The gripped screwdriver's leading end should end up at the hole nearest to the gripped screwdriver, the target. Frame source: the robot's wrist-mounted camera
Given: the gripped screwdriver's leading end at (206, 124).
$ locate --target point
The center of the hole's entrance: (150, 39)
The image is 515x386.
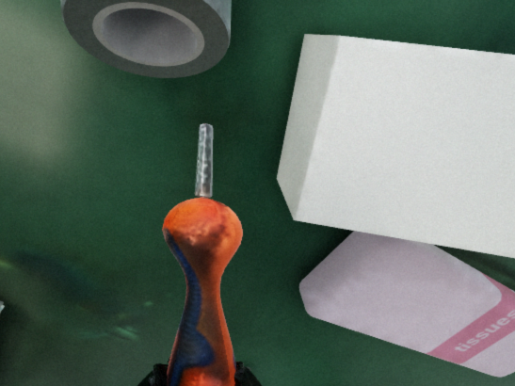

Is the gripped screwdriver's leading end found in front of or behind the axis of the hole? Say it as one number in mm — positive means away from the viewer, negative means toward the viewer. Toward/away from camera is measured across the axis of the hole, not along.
-6.2

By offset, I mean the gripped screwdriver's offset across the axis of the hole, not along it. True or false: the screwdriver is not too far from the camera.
True

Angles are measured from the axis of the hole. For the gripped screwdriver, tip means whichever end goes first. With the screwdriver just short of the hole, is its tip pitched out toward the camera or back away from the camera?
Out toward the camera

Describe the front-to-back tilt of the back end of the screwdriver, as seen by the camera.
Leaning away from the camera
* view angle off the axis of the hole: 61°
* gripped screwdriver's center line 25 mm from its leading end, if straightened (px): (204, 233)
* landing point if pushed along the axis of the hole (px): (207, 28)
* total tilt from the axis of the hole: 10°
